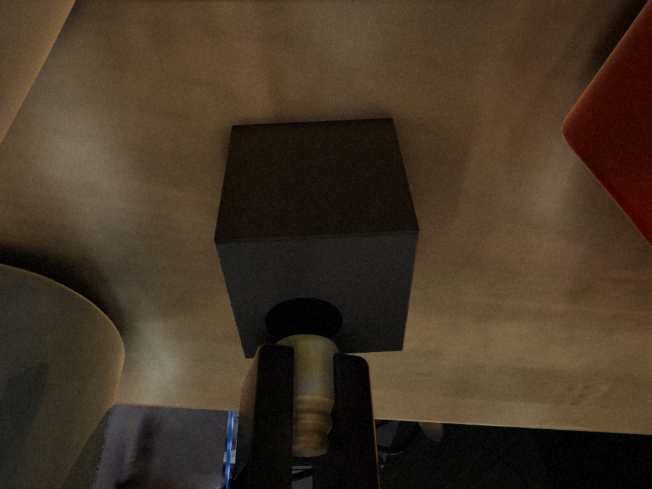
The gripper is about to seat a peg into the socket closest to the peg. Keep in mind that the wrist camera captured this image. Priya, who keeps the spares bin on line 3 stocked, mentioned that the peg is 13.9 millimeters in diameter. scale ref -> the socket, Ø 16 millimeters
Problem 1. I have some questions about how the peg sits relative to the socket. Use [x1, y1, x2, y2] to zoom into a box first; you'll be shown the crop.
[200, 250, 420, 470]
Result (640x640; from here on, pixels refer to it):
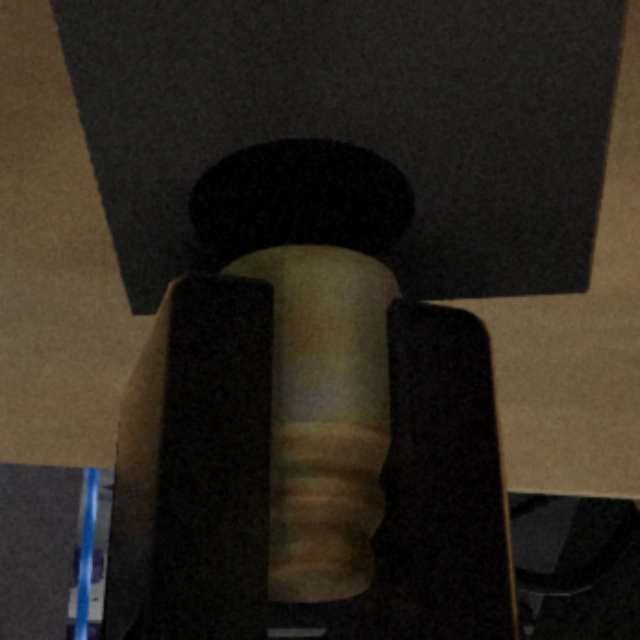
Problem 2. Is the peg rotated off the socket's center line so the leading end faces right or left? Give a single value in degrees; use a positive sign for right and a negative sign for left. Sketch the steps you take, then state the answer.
Leading end at x=306, y=283
20 mm back along its center line: x=305, y=574
If it were straight, that would be at x=309, y=559
The difference has a component of 4.2 px left
At about 15.92 px/mm, that's 4.2 / 15.92 = 0.3 mm
Its tail end leans asin(0.3 / 20) = 1° that way, so its leading end points right
Answer: 1
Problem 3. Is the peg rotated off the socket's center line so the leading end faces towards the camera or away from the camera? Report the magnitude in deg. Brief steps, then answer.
Leading end at x=306, y=283
20 mm back along its center line: x=305, y=574
If it were straight, that would be at x=309, y=559
The difference has a component of 18.5 px away from the camera
At about 6.72 px/mm, that's 18.5 / 6.72 = 2.8 mm
Its tail end leans asin(2.8 / 20) = 8° that way, so its leading end points towards the camera
Answer: 8° towards
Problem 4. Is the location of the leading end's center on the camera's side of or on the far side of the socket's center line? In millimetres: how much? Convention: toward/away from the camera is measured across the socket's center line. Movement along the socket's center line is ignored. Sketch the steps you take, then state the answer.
Leading end at x=306, y=283, socket at x=302, y=209
Gap along the axis ≈ 3.1 mm
Pushed straight in, it lands at x=305, y=246
Its miss has a component of 37.6 px away from the camera
Scale that way ≈ 8.13 px/mm
Offset = 37.6 / 8.13 = 4.6 mm
Answer: 4.6 mm to the far side
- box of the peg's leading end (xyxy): [210, 239, 401, 323]
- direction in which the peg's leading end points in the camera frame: [-0.02, -0.80, 0.60]
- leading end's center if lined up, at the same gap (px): x=303, y=246
